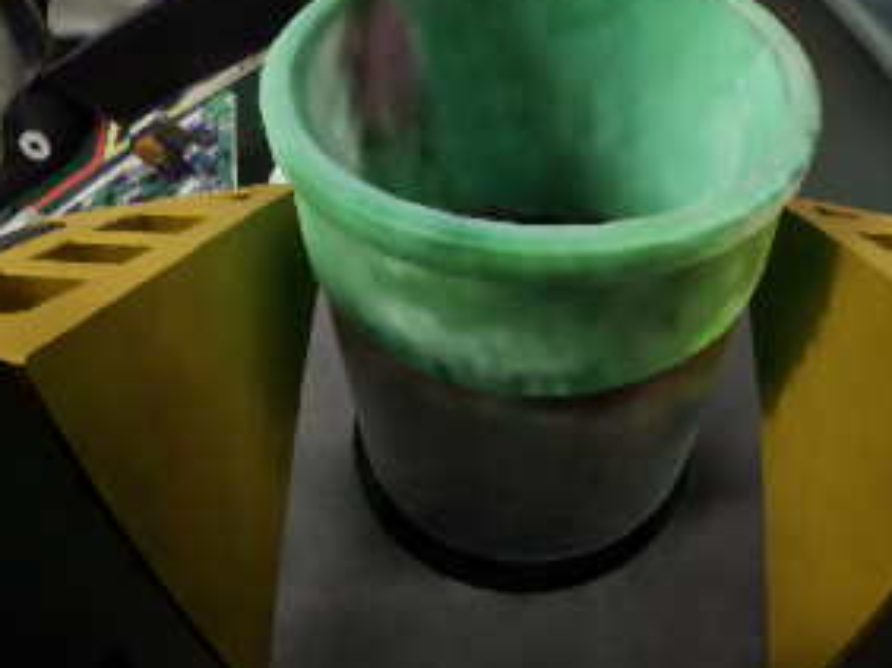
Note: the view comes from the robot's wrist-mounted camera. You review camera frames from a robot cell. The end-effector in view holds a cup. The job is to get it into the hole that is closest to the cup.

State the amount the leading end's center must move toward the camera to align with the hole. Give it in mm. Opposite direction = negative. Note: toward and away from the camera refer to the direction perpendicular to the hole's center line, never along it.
3.6
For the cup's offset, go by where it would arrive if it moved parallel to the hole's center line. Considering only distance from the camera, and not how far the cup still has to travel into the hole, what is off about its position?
It is too far from the camera
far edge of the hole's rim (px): (531, 295)
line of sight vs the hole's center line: 28°
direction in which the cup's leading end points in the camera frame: [0.01, 0.69, 0.72]
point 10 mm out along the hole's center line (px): (525, 399)
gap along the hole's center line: 1.2 mm
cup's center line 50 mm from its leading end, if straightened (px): (540, 196)
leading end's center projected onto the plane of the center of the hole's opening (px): (527, 410)
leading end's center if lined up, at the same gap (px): (523, 425)
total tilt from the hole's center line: 0°
